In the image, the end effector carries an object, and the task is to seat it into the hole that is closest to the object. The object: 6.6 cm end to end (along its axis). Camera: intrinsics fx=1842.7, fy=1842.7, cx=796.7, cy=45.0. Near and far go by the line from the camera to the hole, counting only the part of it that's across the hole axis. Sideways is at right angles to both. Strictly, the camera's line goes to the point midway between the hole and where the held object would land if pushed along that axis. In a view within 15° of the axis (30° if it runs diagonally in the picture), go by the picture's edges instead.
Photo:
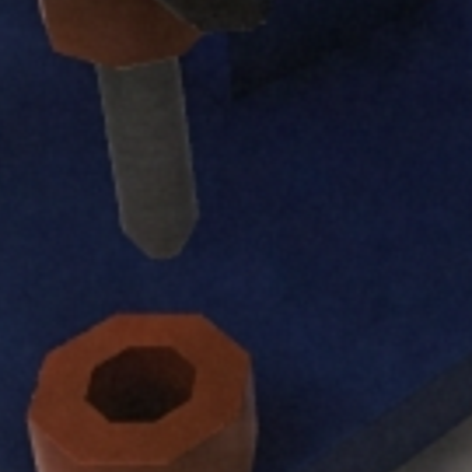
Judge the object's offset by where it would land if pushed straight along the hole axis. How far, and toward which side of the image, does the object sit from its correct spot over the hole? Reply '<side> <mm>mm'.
right 4mm

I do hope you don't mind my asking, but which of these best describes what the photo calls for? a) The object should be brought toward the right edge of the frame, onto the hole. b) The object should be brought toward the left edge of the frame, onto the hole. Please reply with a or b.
b

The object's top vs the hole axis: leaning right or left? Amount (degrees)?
left, 1 deg

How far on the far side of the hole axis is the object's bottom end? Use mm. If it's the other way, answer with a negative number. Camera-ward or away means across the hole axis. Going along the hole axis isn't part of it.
5

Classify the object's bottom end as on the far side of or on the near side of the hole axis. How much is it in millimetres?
far side, 5 mm

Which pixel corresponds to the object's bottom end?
(164, 249)

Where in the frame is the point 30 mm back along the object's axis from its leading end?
(129, 1)

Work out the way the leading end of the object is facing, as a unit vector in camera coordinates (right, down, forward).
[-0.10, 0.79, 0.60]

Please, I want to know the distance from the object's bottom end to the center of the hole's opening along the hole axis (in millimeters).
13 mm

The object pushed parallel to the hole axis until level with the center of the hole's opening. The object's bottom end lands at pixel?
(175, 343)
